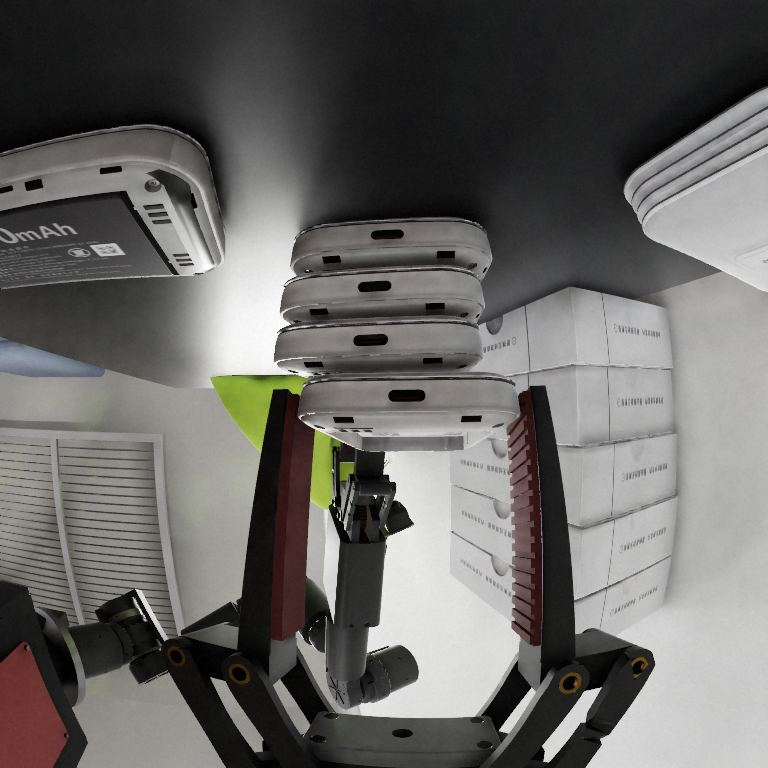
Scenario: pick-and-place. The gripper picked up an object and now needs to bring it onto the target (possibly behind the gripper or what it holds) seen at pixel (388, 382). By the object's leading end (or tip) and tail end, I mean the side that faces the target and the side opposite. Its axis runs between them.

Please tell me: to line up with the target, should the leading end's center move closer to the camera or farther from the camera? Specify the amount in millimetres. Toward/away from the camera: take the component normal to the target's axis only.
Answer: Unclear from this view: somewhere between 8.0 mm closer and 12.0 mm farther. A closer look or another angle would help.

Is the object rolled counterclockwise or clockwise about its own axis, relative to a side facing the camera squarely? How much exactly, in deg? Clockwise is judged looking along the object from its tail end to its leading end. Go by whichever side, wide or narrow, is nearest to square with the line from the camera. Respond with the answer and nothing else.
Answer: 1° counterclockwise

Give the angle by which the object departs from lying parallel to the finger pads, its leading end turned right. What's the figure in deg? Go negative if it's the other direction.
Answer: 0

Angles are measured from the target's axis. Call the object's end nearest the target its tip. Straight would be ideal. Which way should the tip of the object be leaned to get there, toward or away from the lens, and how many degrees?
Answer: Toward the lens, 10°

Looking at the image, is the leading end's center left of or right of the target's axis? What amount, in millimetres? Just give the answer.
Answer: 8.5 mm right

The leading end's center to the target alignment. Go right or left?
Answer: left

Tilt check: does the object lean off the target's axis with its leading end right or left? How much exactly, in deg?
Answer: 1° right
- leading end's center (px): [411, 405]
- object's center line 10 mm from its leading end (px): [411, 431]
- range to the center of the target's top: 15.4 cm
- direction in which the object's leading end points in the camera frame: [0.01, -0.97, 0.24]
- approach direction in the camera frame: [-0.02, -1.00, 0.08]
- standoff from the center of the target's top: 9.7 mm
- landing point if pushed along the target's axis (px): [410, 381]
